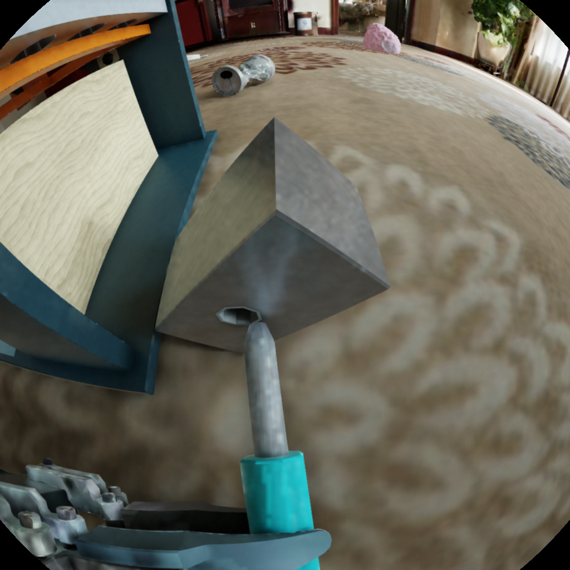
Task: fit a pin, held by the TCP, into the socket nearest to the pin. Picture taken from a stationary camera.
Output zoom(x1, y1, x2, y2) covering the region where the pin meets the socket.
zoom(170, 260, 330, 420)
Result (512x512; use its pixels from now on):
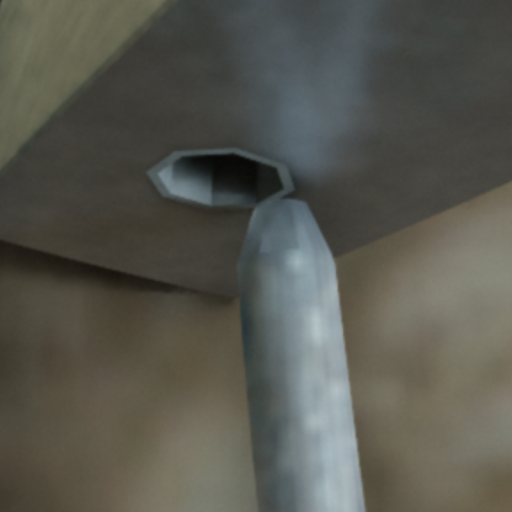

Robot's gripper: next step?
Tilt the pin's back end 5° left, pivoting on its leading end. Shift the pin 6 mm left and 2 mm toward the camera. Then slide it straight in.

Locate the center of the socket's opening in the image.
(221, 181)

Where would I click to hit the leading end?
(281, 207)

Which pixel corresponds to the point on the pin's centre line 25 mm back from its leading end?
(306, 462)

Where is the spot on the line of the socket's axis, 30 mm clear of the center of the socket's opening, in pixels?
(214, 495)

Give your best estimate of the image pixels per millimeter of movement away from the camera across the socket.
4.3

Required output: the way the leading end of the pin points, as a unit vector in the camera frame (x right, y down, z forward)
[-0.12, -0.86, 0.50]

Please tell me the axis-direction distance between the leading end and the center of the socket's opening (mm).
2 mm

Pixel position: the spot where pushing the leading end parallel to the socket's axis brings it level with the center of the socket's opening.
(281, 190)

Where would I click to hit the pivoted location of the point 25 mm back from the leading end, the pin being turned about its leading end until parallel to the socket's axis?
(282, 462)
